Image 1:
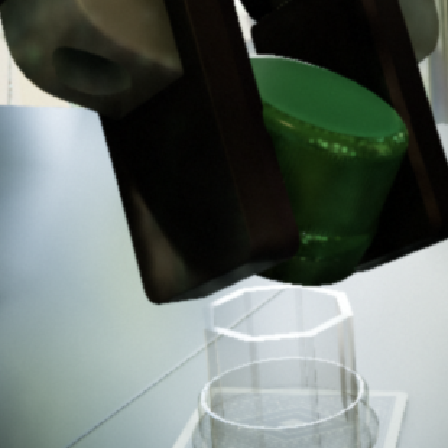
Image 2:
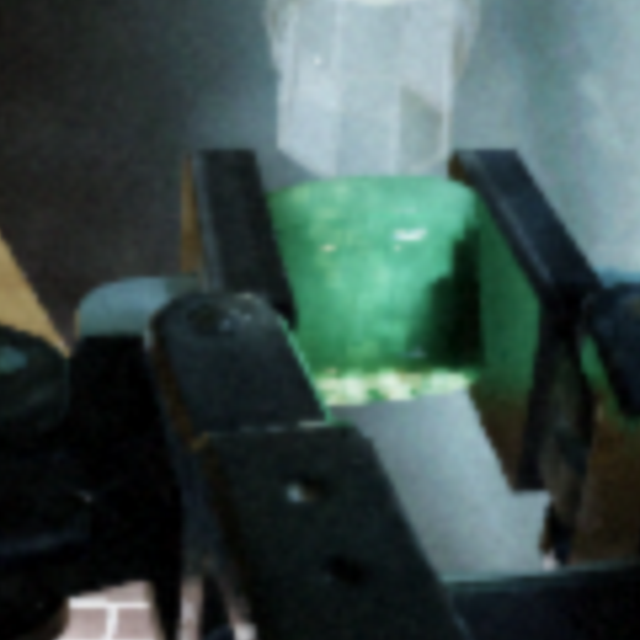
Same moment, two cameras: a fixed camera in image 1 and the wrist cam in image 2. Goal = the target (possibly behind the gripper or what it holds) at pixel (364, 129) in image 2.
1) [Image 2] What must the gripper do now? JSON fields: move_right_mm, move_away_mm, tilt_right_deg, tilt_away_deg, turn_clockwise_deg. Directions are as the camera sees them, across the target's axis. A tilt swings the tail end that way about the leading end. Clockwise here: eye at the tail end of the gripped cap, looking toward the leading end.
{"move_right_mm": 0.2, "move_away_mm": 0.3, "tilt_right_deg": -8, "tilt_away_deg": -24, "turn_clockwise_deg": 0}
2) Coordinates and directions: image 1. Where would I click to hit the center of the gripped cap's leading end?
(266, 232)
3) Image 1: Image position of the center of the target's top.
(276, 310)
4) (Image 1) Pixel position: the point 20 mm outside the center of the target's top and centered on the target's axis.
(264, 164)
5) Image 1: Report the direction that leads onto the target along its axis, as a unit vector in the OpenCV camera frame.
[0.06, 0.94, 0.33]
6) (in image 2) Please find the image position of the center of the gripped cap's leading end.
(357, 205)
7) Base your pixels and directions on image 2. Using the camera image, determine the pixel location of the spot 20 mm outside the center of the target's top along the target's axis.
(354, 276)
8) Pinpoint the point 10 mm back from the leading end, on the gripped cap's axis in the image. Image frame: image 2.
(363, 297)
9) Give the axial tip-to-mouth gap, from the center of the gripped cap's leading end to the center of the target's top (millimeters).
11.0
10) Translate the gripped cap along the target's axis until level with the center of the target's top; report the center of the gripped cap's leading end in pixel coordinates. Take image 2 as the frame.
(362, 127)
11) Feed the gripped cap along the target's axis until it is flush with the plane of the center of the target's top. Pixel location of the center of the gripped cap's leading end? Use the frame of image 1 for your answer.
(273, 310)
